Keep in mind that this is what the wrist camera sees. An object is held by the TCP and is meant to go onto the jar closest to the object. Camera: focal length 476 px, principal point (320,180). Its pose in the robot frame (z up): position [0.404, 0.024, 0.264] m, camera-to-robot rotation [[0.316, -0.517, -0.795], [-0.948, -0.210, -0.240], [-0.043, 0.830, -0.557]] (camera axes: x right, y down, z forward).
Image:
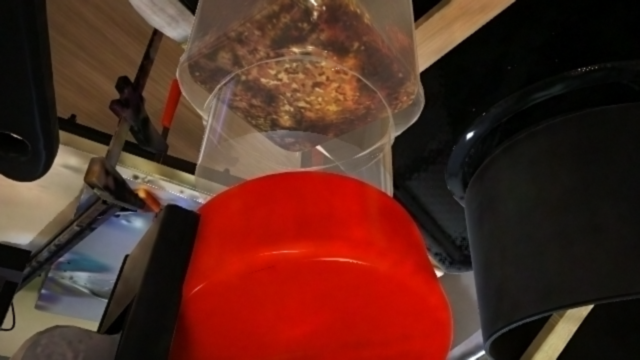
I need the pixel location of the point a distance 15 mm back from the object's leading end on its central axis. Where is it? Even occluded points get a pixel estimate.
(305,334)

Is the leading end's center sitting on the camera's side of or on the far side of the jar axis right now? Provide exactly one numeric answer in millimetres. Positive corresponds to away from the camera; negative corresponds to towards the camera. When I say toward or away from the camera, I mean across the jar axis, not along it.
-4.7

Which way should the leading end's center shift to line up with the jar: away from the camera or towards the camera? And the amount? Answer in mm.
4.7 mm away

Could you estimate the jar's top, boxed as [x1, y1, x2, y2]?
[195, 131, 392, 238]

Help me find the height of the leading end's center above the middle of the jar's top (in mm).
25.3

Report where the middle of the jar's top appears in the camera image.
(294,193)

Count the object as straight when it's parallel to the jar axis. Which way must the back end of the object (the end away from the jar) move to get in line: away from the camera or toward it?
Away from the camera

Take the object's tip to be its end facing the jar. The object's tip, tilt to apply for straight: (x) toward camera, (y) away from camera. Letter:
x

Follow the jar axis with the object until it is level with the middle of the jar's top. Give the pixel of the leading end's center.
(305,184)

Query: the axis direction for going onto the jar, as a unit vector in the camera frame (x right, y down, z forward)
[0.04, -0.83, 0.56]

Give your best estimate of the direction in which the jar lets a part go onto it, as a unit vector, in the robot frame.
[0.00, 0.00, -1.00]

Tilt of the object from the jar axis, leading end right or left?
left

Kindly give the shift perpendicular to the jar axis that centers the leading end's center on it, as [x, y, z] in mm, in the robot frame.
[-5.2, 1.5, 0.0]

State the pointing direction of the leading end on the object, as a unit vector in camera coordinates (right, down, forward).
[-0.12, -0.53, 0.84]

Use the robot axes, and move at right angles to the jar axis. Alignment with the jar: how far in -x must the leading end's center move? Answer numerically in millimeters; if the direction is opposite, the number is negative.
+5.2

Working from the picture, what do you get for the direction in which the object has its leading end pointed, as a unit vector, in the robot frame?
[-0.43, 0.03, -0.90]

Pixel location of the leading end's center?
(298,279)
